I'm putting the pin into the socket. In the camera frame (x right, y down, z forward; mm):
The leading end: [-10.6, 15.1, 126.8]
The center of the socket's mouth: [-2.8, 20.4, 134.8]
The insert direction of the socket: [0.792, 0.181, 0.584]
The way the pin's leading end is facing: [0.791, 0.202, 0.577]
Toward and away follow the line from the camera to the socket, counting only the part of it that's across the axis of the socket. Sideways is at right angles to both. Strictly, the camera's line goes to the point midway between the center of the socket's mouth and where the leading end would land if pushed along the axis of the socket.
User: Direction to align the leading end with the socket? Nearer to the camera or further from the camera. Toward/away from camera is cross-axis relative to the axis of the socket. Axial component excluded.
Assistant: further

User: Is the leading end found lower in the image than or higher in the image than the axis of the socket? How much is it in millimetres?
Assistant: 3 mm higher

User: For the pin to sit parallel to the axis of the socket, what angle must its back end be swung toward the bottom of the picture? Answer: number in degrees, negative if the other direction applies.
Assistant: +1
